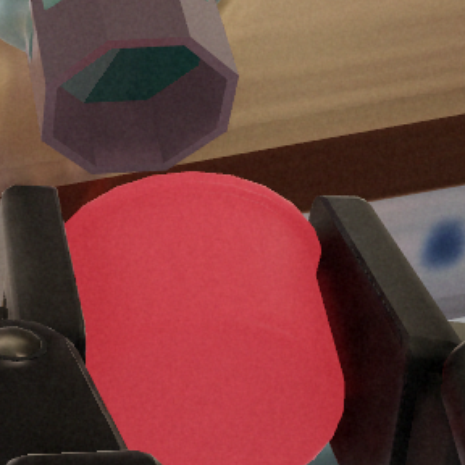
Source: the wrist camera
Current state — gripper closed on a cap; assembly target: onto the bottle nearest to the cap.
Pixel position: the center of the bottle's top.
[138, 109]
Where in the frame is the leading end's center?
[180, 278]
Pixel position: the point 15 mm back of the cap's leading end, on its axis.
[196, 375]
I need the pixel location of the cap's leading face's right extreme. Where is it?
[322, 251]
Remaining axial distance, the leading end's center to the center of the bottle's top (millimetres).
24.0 mm
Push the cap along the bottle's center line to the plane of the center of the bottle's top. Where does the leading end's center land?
[142, 129]
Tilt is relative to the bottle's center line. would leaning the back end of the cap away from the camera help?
yes
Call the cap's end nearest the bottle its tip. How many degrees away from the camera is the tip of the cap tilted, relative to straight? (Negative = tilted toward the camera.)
9°
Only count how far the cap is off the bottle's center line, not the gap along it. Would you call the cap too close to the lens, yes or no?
No
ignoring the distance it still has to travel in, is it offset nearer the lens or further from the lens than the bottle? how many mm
further from the lens, 3.9 mm
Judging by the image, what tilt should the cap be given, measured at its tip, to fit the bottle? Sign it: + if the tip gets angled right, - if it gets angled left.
-3°
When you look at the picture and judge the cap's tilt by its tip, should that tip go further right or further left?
The tip should go further left.
